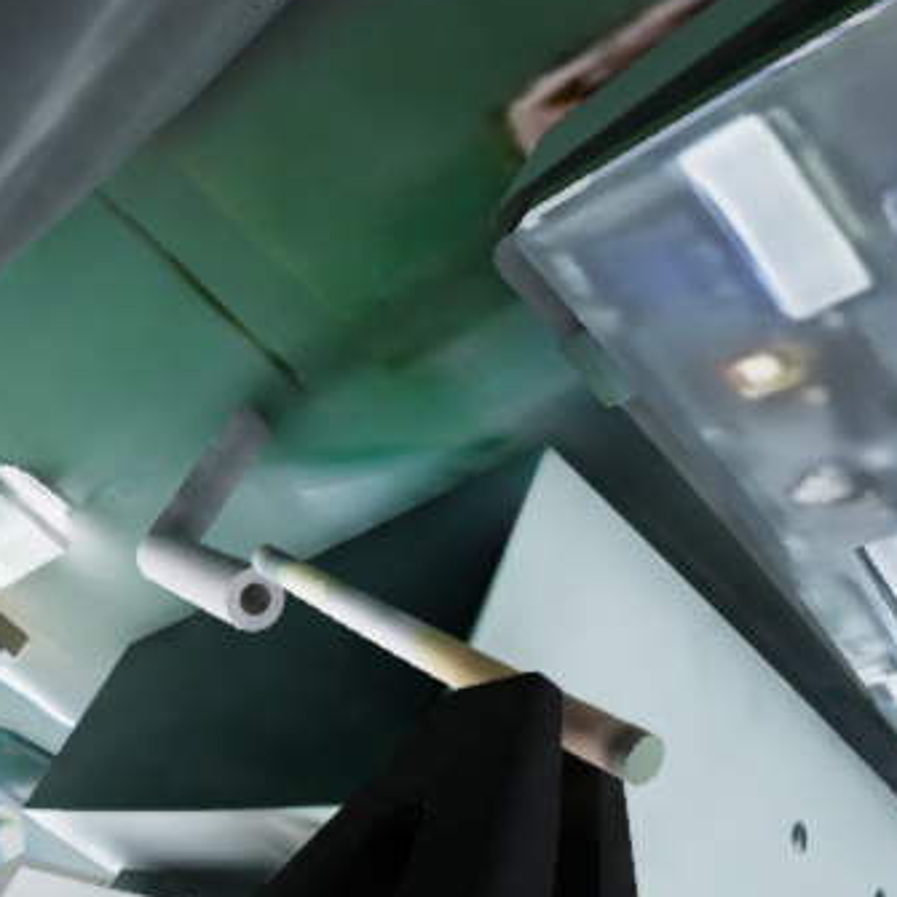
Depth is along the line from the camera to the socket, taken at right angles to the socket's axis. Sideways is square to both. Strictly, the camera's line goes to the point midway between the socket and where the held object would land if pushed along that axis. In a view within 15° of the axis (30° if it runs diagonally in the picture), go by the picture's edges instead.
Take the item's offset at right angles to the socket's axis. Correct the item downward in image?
Yes
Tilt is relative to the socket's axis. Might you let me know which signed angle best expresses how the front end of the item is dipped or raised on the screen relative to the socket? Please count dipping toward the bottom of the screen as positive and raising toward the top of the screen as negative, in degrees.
-4°
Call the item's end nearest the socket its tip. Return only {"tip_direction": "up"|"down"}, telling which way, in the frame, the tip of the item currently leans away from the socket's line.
{"tip_direction": "up"}
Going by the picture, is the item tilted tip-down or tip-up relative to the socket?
tip-up
